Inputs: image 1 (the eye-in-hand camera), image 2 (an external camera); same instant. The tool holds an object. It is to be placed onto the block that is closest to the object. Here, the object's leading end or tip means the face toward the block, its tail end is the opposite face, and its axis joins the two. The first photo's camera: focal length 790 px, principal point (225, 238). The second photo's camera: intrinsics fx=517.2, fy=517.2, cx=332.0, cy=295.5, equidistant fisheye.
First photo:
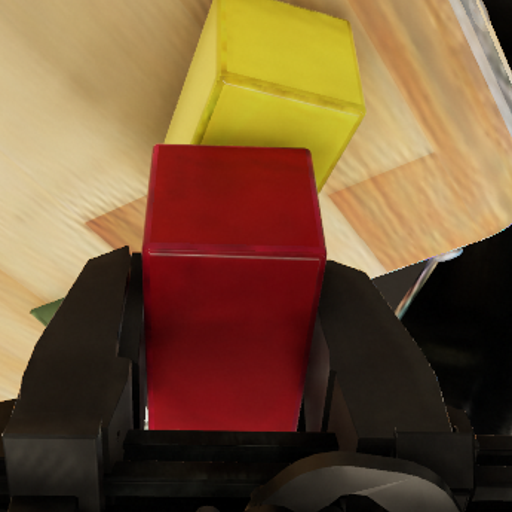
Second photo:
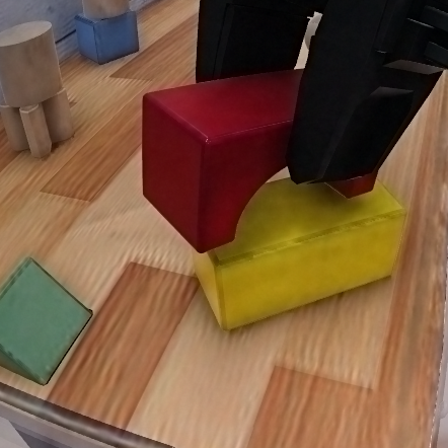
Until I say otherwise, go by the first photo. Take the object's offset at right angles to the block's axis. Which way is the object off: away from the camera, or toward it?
away

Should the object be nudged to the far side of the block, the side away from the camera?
No

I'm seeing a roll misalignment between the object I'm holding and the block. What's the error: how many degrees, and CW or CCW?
15° CCW

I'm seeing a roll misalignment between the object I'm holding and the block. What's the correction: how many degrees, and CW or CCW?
15° CW

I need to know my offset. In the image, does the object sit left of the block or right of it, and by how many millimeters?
Left of it, 4 mm

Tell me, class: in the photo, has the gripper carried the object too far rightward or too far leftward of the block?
It has carried it too far leftward.

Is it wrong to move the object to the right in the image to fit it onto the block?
No

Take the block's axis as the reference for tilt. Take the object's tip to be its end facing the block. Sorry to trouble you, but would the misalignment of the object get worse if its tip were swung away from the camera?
Yes

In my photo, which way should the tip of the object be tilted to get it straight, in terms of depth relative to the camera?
Toward the camera

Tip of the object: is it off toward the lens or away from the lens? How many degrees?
Away from the lens, 8°
